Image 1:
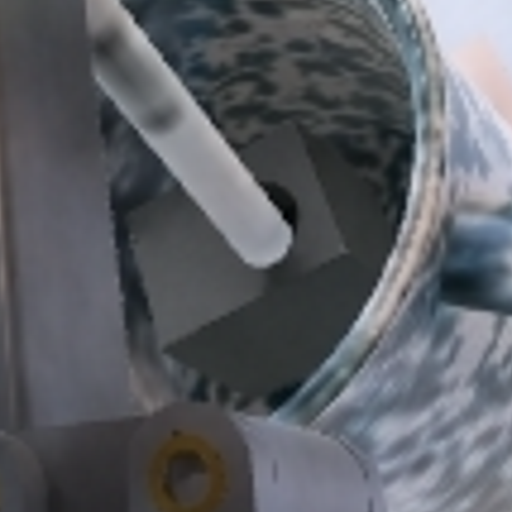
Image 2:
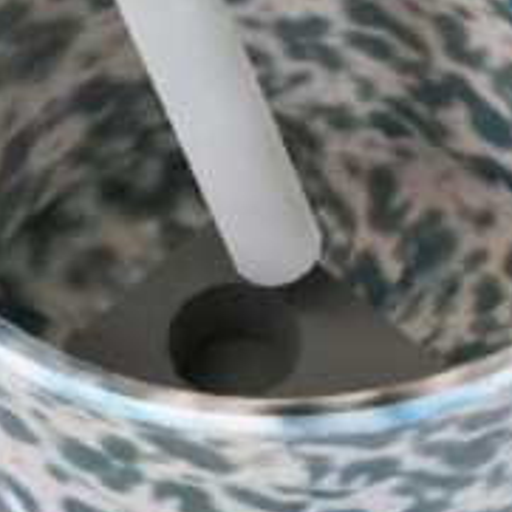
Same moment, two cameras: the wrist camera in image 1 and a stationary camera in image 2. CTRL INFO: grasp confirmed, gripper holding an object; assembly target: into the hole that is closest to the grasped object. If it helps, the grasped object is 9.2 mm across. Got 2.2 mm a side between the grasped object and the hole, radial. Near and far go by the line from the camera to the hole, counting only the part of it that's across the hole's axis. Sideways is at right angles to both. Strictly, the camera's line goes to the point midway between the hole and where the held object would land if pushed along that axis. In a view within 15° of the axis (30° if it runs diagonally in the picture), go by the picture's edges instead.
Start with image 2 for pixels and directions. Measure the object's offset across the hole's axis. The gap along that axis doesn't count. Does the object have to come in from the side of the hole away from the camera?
Yes
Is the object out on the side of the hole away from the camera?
Yes
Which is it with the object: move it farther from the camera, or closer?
Move it closer to the camera, 6.6 mm.
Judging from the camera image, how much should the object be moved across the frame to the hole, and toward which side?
4.9 mm toward the left
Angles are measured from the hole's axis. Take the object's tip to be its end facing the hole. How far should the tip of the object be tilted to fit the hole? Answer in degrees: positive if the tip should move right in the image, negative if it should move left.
-11°
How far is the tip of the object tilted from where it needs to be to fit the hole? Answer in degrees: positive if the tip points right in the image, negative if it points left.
+11°
